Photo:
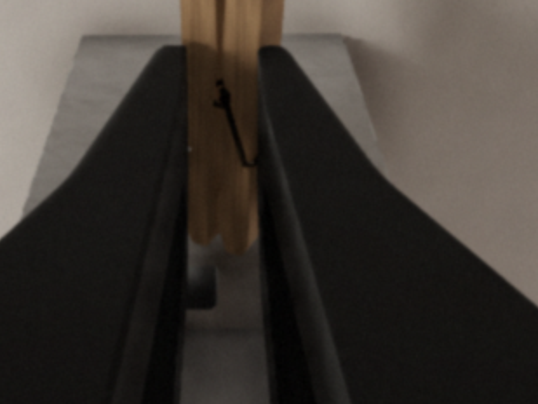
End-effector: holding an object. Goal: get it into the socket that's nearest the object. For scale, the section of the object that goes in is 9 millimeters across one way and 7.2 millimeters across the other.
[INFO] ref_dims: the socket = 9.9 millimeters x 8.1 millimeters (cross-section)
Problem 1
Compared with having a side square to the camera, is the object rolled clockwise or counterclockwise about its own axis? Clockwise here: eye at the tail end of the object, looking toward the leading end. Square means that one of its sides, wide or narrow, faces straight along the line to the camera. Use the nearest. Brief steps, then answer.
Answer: Across its leading end, its midline runs from (198, 227) to (259, 244)
Square to the camera, that would run from (194, 235) to (262, 236)
So it's rolled about 25° clockwise
Answer: Clockwise

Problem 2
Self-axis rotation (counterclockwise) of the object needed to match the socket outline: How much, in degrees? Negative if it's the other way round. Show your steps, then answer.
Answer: Across its leading end, its midline runs from (198, 227) to (259, 244)
Matched to the socket, that would run from (194, 235) to (262, 236)
So it's rolled about 27° clockwise
Answer: 27

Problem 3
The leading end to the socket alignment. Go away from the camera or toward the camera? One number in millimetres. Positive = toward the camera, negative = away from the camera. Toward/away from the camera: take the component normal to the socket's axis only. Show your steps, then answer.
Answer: Leading end at (228, 236), socket at (174, 287)
Gap along the axis ≈ 2.5 mm
Pushed straight in, it lands at (228, 254)
Its miss has a component of 31.3 px away from the camera
Scale that way ≈ 5.18 px/mm
Offset = 31.3 / 5.18 = 6.0 mm
Answer: 6.0

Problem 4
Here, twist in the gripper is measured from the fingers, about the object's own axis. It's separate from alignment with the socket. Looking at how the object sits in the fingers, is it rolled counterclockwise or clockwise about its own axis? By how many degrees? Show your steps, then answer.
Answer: Across its leading end, its midline runs from (198, 227) to (259, 244)
Square in the fingers, that would run from (194, 235) to (262, 236)
So it's rolled about 27° clockwise
Answer: 27° clockwise

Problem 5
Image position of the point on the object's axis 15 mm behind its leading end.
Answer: (230, 118)

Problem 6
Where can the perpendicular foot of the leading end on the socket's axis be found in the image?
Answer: (173, 267)
